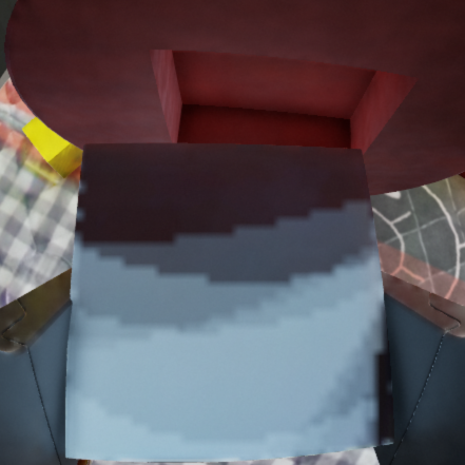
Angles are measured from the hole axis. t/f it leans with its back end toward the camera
true
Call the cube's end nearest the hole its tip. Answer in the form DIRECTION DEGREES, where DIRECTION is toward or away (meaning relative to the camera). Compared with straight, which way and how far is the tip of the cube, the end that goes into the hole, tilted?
away 7
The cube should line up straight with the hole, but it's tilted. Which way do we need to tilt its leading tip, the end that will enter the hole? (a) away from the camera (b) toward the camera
b
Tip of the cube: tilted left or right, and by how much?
Left by 7°
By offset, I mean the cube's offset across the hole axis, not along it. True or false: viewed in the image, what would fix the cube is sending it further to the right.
True
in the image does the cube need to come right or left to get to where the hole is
right
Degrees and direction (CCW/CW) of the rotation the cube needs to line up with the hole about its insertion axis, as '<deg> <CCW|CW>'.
5 CCW
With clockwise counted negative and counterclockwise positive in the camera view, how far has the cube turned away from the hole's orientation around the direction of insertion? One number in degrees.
-5°
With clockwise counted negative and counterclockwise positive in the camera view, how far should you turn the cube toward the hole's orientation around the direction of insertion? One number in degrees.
+5°
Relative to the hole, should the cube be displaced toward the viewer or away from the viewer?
Toward the viewer
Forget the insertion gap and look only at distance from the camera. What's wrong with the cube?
Too far from the camera.
